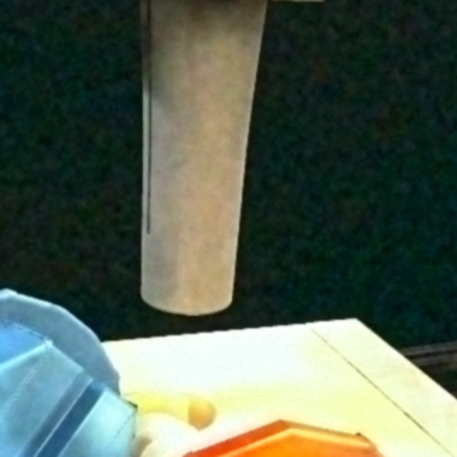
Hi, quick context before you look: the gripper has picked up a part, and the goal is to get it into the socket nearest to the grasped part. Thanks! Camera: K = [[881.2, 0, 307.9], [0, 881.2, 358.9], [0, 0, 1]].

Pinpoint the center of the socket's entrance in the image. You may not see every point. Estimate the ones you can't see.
(169, 411)

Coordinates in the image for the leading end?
(186, 298)

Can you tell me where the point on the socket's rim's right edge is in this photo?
(216, 413)

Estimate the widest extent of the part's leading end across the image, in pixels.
91 px

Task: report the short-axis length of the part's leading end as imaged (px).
33 px

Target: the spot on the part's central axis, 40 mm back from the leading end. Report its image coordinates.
(201, 27)

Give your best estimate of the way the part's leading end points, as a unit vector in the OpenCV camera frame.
[-0.11, 0.90, 0.42]

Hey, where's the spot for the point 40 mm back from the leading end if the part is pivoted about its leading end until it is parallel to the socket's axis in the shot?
(202, 27)

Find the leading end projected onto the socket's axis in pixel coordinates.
(174, 301)

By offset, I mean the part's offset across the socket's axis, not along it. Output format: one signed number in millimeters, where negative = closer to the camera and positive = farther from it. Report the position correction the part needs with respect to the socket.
-1.5

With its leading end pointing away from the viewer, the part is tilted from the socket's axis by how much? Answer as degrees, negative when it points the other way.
0
